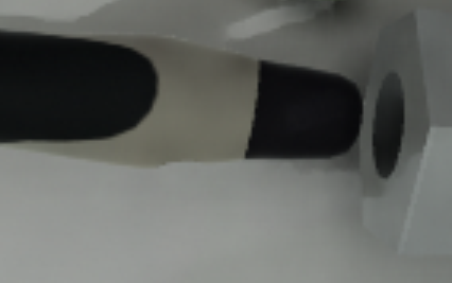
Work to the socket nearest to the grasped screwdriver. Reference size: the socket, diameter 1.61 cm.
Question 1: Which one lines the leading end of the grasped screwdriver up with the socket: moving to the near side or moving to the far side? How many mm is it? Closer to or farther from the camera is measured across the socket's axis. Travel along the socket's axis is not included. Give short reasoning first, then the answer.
Leading end at (356, 117), socket at (387, 124)
Gap along the axis ≈ 4.8 mm
Pushed straight in, it lands at (388, 119)
Its miss has a component of 0.6 px to the near side
Scale that way ≈ 1.88 px/mm
Offset = 0.6 / 1.88 = 0.3 mm
=> Far side, 0.3 mm
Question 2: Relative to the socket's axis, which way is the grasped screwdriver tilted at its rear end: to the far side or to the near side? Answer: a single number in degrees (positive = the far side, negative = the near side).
-3
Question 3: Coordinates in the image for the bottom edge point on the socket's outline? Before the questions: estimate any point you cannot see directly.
(382, 180)
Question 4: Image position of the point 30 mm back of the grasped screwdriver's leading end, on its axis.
(125, 97)
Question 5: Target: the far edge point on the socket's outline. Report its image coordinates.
(373, 122)
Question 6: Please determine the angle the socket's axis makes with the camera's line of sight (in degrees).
74 degrees
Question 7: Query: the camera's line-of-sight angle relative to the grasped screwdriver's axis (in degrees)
74 degrees
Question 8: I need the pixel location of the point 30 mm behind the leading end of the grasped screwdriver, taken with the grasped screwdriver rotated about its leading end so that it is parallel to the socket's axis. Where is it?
(126, 101)
